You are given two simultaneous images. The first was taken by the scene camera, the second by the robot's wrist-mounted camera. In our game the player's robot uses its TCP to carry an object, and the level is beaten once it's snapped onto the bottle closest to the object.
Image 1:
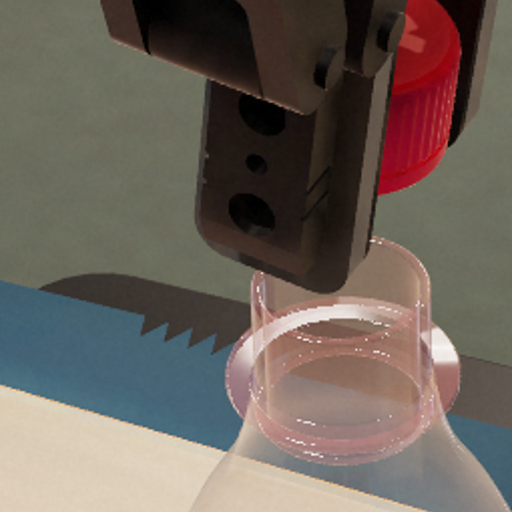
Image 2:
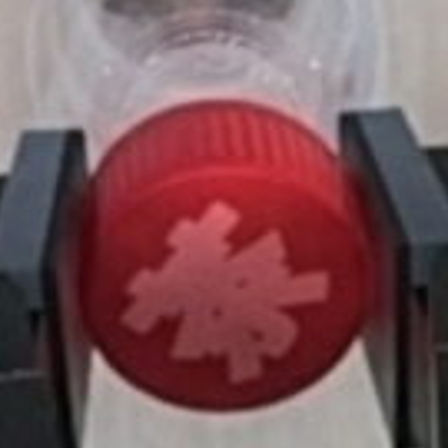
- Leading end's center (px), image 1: (336, 126)
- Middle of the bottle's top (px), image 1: (340, 286)
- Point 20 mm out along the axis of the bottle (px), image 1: (337, 167)
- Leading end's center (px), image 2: (218, 224)
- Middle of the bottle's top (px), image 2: (214, 158)
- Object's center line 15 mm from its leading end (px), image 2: (224, 293)
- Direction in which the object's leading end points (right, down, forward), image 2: [-0.02, -0.20, 0.98]
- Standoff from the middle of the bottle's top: 26.9 mm
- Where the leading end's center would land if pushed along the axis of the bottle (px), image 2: (214, 159)
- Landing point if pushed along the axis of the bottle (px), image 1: (340, 287)

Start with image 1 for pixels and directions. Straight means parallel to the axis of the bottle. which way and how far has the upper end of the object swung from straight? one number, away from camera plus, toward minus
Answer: -3°

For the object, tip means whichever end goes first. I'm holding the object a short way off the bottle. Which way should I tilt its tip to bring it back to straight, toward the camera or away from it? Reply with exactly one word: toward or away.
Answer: toward

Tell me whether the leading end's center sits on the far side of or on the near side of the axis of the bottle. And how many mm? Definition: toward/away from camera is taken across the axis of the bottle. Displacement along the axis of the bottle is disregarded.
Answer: Near side, 0.1 mm

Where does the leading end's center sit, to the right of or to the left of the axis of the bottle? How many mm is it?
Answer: 0.0 mm

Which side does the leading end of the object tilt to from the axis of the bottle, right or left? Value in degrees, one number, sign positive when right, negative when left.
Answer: -8

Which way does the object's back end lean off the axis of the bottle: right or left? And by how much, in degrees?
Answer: Right, 8°

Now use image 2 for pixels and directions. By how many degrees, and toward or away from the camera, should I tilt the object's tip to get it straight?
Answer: 9 degrees, away from the camera.

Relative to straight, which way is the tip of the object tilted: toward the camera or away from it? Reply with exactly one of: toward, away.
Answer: toward
